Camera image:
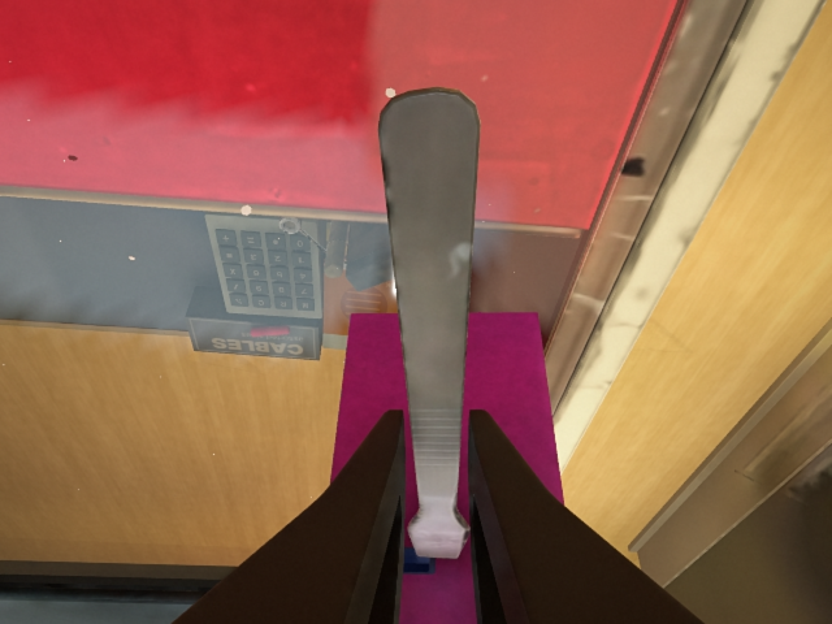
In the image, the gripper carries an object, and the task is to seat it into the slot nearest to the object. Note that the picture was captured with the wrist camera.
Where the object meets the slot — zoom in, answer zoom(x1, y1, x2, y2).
zoom(280, 374, 530, 624)
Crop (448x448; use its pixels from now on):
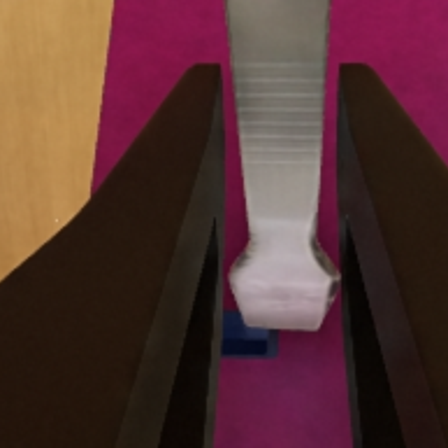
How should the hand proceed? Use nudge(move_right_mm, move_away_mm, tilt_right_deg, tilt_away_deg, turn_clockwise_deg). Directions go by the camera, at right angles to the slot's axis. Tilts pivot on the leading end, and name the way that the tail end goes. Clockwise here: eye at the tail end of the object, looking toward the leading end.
nudge(-10.6, 1.4, 0, -1, -1)
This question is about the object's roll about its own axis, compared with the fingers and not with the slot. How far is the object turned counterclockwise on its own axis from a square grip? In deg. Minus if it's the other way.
-1
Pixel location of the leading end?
(283, 327)
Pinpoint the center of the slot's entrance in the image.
(205, 333)
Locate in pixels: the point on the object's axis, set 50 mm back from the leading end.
(278, 141)
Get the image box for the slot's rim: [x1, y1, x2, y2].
[142, 312, 268, 355]
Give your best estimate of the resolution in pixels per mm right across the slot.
7.2
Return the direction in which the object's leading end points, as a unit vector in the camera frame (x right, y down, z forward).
[0.04, 0.67, 0.74]
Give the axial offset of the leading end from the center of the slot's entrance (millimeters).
3 mm
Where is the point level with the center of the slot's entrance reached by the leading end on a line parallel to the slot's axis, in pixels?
(283, 334)
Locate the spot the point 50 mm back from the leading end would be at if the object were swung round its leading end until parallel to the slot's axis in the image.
(278, 147)
